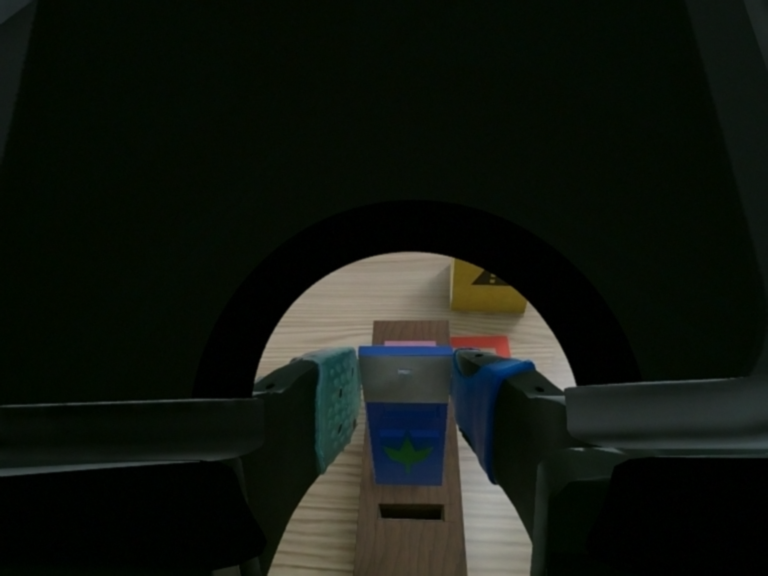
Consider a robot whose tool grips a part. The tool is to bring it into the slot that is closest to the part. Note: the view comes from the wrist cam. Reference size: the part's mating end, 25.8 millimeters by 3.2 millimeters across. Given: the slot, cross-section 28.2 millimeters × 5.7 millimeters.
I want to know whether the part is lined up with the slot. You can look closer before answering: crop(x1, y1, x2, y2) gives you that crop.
crop(280, 290, 540, 550)
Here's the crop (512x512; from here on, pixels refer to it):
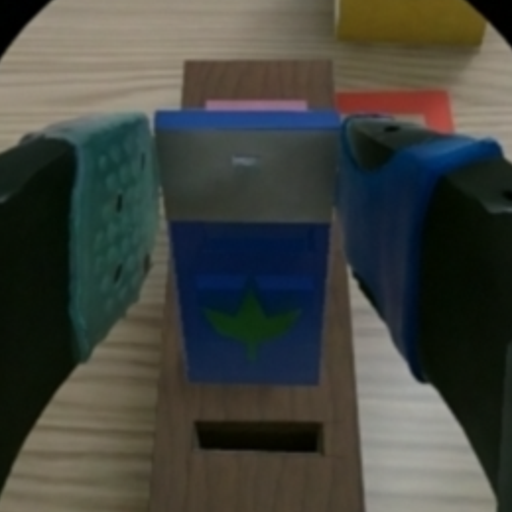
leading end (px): (253, 377)
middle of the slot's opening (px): (256, 437)
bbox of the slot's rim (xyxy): [191, 420, 322, 455]
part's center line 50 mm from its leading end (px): (249, 227)
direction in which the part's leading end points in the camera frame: [0.05, 0.76, 0.65]
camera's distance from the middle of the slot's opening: 21.6 cm
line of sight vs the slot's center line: 17°
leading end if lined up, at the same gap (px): (253, 383)
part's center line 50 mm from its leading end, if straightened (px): (246, 256)

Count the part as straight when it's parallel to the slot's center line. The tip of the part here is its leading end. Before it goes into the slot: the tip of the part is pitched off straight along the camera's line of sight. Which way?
Toward the lens

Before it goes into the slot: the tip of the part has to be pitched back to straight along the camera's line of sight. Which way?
Away from the lens

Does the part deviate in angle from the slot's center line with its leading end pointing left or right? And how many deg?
left, 1°

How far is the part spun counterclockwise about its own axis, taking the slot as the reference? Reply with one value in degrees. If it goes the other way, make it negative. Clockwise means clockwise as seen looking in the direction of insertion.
0
